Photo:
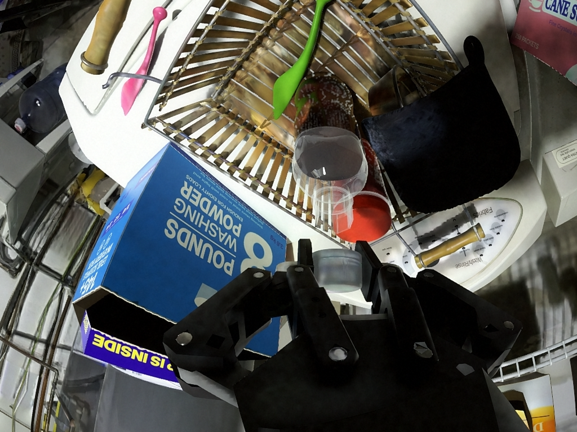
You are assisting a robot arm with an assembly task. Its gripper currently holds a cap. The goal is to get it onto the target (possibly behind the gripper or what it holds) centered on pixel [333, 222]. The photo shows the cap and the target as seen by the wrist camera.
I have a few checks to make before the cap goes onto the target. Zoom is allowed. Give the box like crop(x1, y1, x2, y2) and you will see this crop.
crop(260, 140, 400, 280)
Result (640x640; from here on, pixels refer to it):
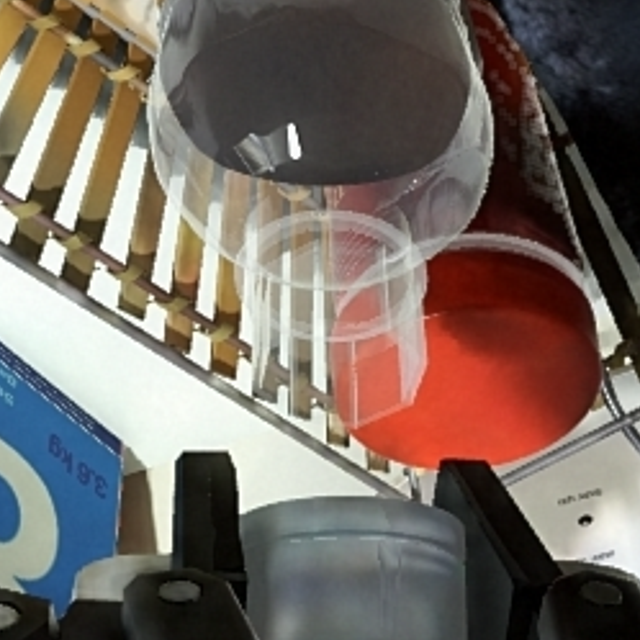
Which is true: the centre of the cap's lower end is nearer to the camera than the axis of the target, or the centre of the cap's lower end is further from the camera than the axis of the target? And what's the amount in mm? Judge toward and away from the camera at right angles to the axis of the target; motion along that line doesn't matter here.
7.1 mm nearer
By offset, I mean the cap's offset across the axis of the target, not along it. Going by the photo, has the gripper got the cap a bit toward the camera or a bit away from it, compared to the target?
A bit toward the camera, 7.1 mm.
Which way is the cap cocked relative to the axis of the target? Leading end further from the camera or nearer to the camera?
nearer
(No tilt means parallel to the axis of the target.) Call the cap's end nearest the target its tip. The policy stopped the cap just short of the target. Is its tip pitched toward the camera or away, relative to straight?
Its tip is pitched toward the camera.
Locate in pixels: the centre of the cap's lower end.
(344, 533)
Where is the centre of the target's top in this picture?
(337, 376)
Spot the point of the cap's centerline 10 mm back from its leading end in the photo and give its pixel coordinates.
(344, 609)
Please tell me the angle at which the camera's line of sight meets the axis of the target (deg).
52
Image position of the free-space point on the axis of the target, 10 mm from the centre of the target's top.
(339, 431)
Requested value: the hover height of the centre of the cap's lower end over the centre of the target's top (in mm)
31.3
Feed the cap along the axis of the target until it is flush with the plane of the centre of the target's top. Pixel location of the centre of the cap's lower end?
(339, 345)
